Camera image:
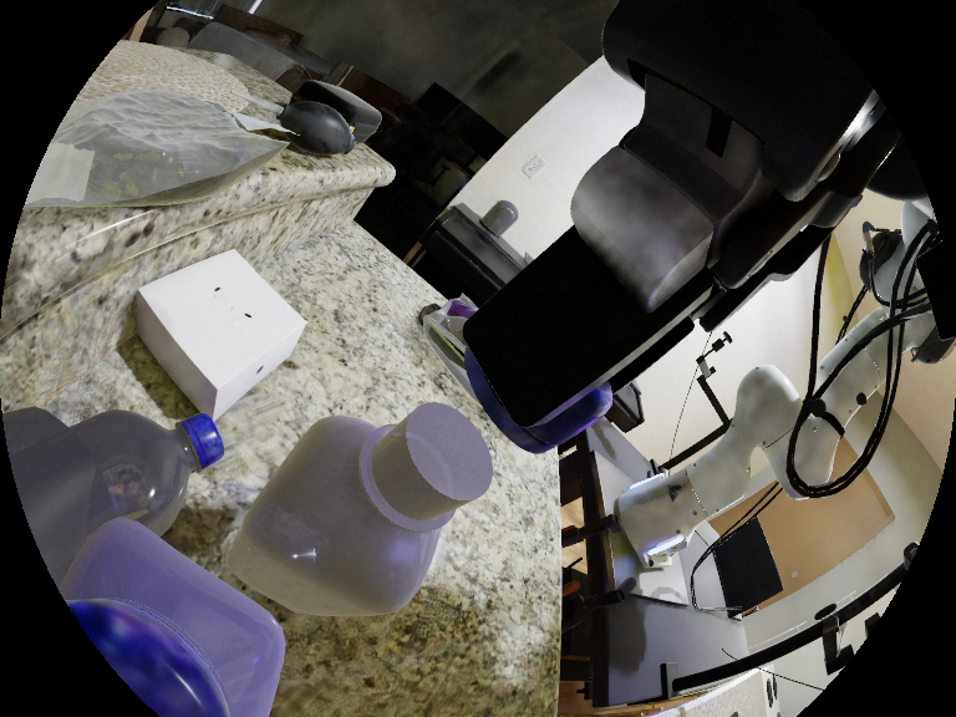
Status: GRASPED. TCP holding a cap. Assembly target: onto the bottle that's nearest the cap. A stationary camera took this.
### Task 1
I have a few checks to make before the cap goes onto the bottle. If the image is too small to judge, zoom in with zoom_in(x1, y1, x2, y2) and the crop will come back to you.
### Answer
zoom_in(340, 290, 640, 590)
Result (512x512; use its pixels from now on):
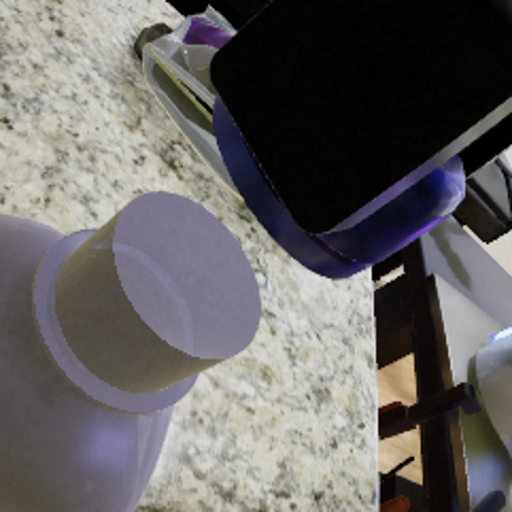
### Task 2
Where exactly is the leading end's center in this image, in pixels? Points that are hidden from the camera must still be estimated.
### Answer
[293, 178]
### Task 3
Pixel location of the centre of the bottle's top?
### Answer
[193, 271]
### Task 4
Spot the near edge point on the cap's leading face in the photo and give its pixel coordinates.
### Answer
[248, 209]
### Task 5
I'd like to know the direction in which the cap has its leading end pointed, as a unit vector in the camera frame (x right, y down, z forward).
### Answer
[-0.72, 0.57, 0.40]
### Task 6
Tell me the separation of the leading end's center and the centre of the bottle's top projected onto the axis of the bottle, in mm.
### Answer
17 mm
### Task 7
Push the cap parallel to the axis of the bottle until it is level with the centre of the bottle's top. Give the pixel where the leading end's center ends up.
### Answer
[213, 238]
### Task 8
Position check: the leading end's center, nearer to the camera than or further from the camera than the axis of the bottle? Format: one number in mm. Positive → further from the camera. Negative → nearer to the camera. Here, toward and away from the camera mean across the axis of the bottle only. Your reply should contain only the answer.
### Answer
8
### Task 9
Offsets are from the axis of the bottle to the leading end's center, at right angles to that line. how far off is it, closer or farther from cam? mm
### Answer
farther, 8 mm
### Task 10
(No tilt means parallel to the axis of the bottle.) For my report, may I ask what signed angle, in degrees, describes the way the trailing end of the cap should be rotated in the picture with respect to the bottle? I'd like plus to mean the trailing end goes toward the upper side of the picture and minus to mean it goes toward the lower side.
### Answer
+2°
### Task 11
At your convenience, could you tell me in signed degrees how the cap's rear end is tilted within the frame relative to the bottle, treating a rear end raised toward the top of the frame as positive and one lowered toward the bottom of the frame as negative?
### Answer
-2°
